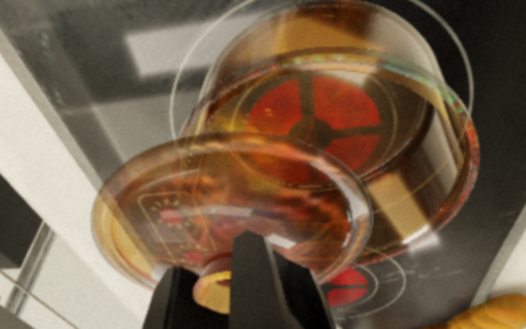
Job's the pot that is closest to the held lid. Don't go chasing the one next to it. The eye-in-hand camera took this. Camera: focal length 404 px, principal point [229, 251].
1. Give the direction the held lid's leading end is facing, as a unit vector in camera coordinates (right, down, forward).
[-0.01, -0.83, 0.56]

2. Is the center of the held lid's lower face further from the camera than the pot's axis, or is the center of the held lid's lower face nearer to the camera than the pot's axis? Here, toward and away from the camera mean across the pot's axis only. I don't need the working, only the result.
further

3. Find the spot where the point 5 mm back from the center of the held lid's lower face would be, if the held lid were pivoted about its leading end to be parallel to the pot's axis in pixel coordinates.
[229, 251]

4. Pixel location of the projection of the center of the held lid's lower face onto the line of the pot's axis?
[314, 228]

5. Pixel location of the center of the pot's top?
[314, 190]

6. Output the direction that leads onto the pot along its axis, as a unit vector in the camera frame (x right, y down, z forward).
[0.11, -0.82, 0.56]

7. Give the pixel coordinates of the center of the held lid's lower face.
[231, 238]

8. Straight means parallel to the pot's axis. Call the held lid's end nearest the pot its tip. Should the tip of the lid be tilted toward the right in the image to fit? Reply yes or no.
yes

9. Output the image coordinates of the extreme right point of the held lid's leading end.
[367, 233]

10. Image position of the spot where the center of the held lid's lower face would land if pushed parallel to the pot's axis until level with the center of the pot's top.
[236, 202]

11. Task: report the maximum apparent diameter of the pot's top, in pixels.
294

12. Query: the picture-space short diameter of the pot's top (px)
205

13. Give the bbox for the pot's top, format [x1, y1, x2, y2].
[178, 59, 471, 265]

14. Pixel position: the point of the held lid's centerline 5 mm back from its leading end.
[232, 251]
